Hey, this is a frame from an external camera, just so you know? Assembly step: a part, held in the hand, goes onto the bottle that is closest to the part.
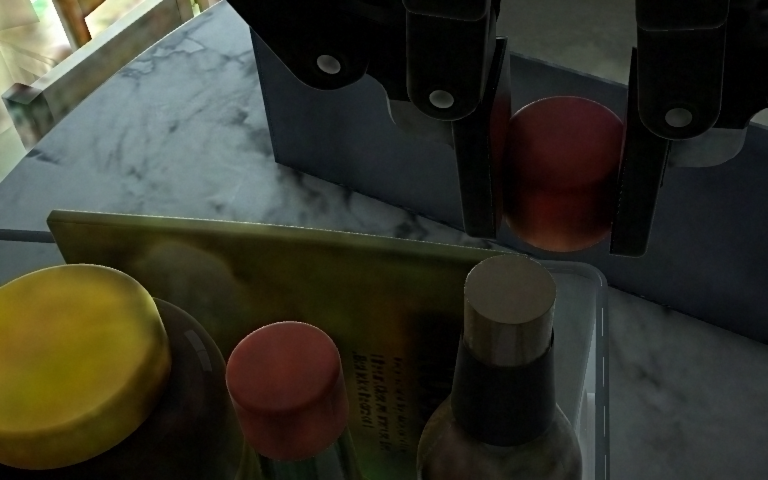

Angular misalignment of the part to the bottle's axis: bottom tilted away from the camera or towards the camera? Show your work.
Bottom at (561, 202)
10 mm back along its center line: (563, 172)
If it were straight, that would be at (565, 167)
The difference has a component of 5.1 px towards the camera
At about 3.37 px/mm, that's 5.1 / 3.37 = 1.5 mm
Its upper end leans asin(1.5 / 10) = 9° that way, so its bottom points away from the camera
So: away
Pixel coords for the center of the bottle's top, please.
(510, 287)
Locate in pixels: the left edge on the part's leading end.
(500, 198)
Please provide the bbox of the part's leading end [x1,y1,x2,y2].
[501, 156, 622, 252]
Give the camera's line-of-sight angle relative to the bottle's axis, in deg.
40 deg
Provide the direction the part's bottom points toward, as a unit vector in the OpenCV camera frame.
[0.11, 0.57, 0.82]
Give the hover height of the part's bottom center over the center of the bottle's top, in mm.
28.2 mm
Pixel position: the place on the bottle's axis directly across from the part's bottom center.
(515, 201)
